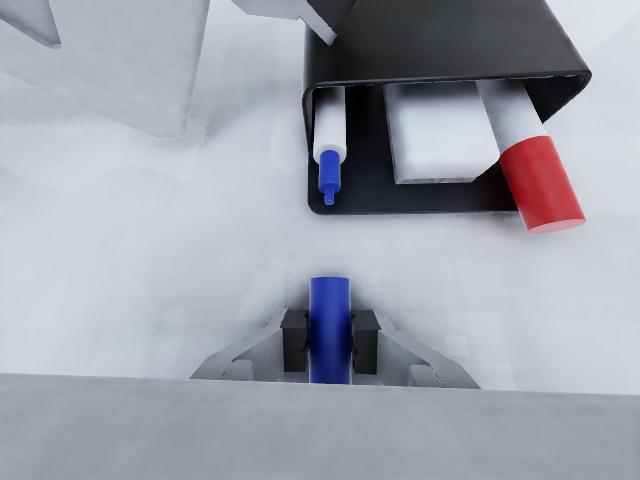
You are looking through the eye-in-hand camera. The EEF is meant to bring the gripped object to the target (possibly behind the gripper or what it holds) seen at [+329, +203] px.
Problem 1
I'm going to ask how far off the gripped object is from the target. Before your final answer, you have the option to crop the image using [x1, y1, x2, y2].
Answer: [230, 180, 420, 370]
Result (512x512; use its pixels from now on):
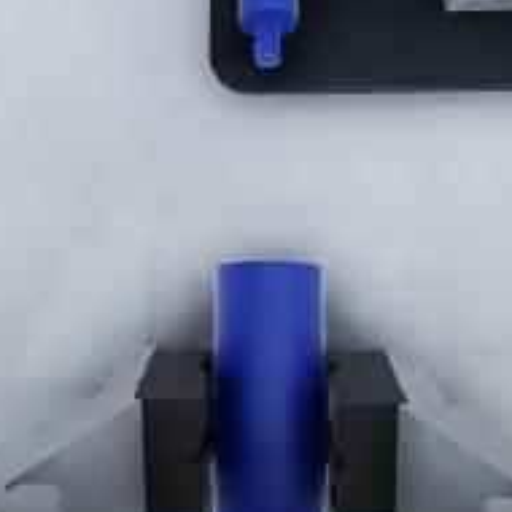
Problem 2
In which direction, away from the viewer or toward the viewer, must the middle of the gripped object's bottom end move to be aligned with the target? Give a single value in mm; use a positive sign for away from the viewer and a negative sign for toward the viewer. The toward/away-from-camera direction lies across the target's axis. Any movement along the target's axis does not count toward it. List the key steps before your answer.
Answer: Leading end at (268, 268), target at (267, 63)
Gap along the axis ≈ 35.5 mm
Pushed straight on, it lands at (267, 84)
Its miss has a component of 21.3 px away from the viewer
Scale that way ≈ 2.47 px/mm
Offset = 21.3 / 2.47 = 8.6 mm
So: -8.6
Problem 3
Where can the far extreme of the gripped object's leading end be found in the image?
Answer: (268, 273)
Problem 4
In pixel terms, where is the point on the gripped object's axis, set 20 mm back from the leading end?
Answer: (269, 392)
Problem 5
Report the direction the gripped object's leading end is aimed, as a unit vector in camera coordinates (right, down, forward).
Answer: [0.01, -0.95, 0.31]
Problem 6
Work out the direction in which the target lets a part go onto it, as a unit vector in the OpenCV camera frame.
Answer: [0.01, -0.95, 0.30]
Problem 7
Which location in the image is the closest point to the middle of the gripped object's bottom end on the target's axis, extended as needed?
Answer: (269, 262)
